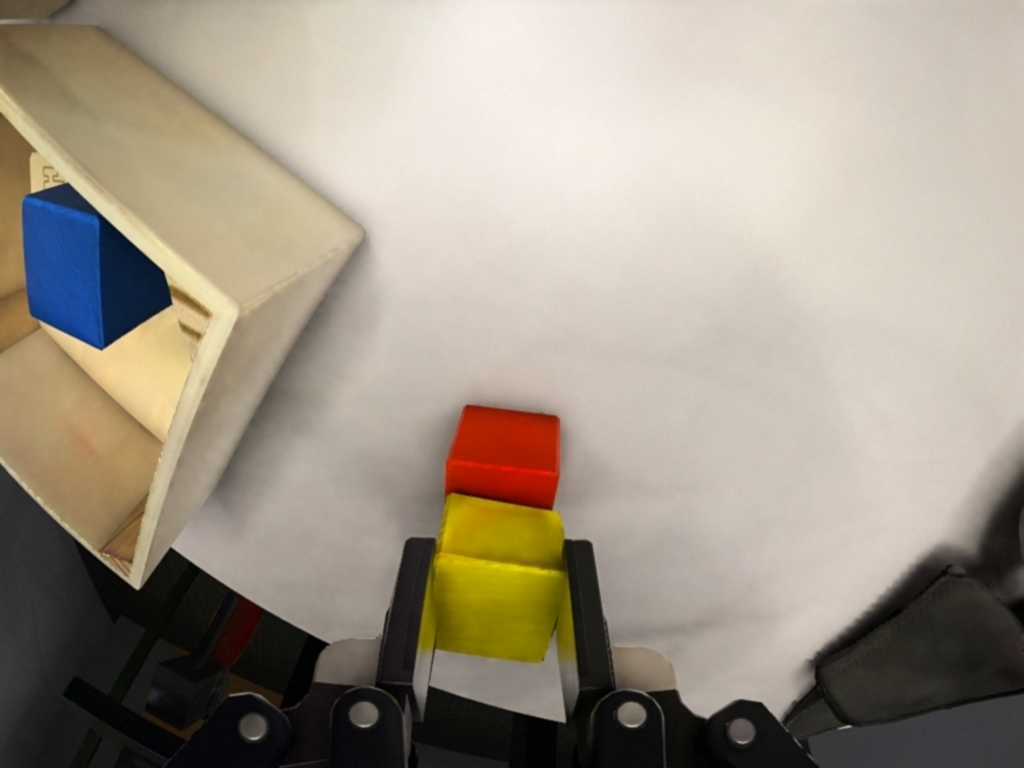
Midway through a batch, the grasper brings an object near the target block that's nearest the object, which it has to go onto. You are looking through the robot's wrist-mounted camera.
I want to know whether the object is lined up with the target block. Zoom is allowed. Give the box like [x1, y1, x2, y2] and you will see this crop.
[310, 440, 610, 740]
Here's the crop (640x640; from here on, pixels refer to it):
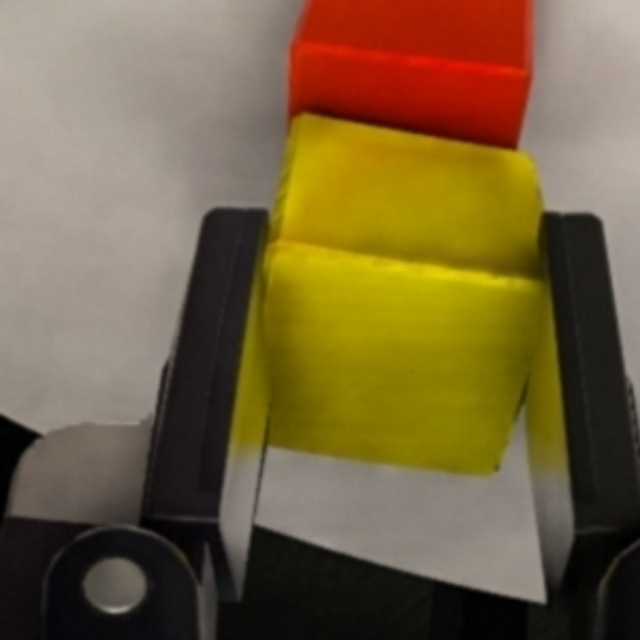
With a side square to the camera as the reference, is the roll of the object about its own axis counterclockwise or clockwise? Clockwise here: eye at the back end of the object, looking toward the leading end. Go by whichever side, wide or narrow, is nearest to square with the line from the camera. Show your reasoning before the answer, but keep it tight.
Across its leading end, its midline runs from (276, 208) to (508, 247)
Square to the camera, that would run from (275, 226) to (511, 230)
So it's rolled about 11° clockwise
Answer: clockwise
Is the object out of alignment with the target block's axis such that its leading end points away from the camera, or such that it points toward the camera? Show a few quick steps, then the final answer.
Leading end at (393, 229)
20 mm back along its center line: (392, 329)
If it were straight, that would be at (374, 355)
The difference has a component of 23.5 px toward the camera
At about 4.97 px/mm, that's 23.5 / 4.97 = 4.7 mm
Its back end leans asin(4.7 / 20) = 14° that way, so its leading end points away from the camera
Answer: away
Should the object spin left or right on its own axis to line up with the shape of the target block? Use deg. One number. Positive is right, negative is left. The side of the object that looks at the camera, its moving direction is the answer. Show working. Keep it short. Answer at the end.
Across its leading end, its midline runs from (276, 208) to (508, 247)
Matched to the target block, that would run from (275, 218) to (511, 237)
So it's rolled about 6° right
Answer: -6
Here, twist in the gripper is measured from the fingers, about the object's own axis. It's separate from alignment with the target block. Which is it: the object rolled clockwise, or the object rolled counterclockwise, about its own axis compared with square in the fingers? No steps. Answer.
clockwise
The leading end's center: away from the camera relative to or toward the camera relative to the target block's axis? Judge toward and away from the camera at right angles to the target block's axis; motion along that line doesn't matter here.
away
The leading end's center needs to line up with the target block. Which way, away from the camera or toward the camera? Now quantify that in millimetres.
toward, 9.2 mm
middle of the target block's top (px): (400, 148)
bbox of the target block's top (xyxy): [284, 42, 534, 238]
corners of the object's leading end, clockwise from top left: (294, 108), (538, 151), (481, 332), (260, 296)
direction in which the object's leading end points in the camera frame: [-0.02, -0.28, 0.96]
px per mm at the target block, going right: 7.9
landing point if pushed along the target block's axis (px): (398, 198)
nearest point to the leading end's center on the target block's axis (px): (395, 179)
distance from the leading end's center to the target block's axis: 9.3 mm
